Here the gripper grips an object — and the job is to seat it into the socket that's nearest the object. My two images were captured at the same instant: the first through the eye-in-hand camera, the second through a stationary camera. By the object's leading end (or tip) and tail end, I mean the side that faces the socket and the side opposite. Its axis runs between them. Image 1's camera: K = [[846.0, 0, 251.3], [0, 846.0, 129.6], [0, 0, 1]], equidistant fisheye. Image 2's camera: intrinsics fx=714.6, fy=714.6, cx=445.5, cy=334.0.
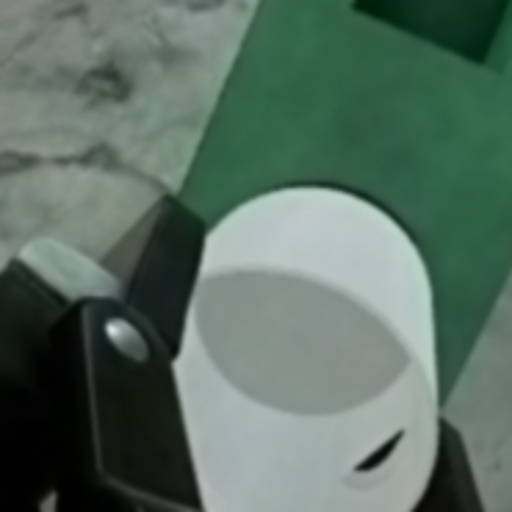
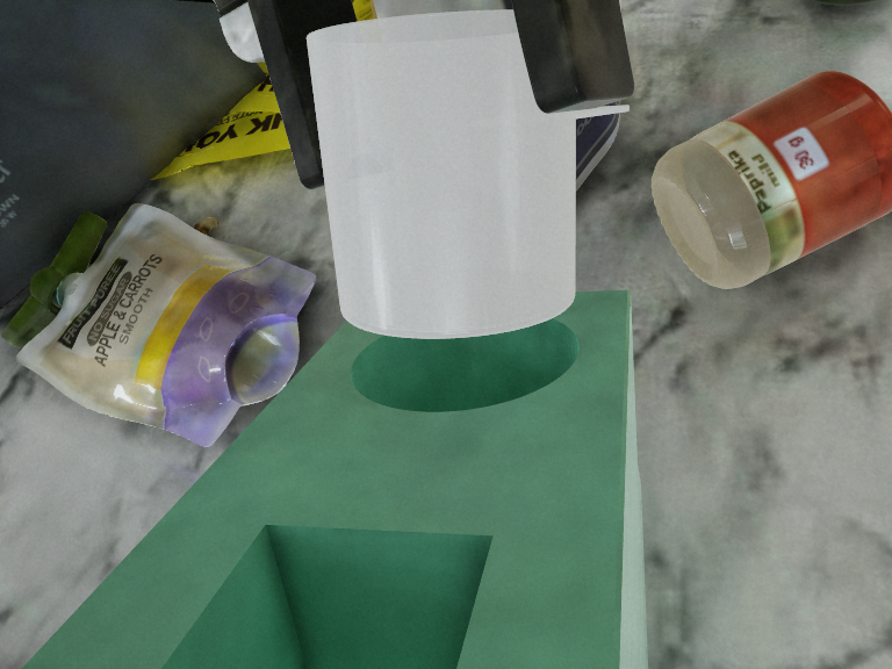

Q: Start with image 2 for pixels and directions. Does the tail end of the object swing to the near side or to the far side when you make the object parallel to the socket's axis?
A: near side
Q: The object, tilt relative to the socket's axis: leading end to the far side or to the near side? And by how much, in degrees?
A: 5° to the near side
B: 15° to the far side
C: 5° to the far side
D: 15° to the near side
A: A
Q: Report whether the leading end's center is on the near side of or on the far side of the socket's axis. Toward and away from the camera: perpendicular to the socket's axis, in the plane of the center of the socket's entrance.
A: near side
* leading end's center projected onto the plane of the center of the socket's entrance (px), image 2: (465, 357)
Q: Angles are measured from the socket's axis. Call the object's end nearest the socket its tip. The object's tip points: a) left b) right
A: a
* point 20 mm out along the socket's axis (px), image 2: (450, 258)
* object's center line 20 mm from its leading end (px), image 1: (293, 348)
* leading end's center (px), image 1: (308, 306)
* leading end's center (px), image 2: (457, 303)
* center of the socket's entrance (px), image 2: (463, 353)
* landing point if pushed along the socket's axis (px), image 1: (311, 290)
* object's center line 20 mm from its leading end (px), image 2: (451, 198)
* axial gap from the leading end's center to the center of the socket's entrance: 11.5 mm
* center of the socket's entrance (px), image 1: (311, 300)
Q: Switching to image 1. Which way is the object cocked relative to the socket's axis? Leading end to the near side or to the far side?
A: near side
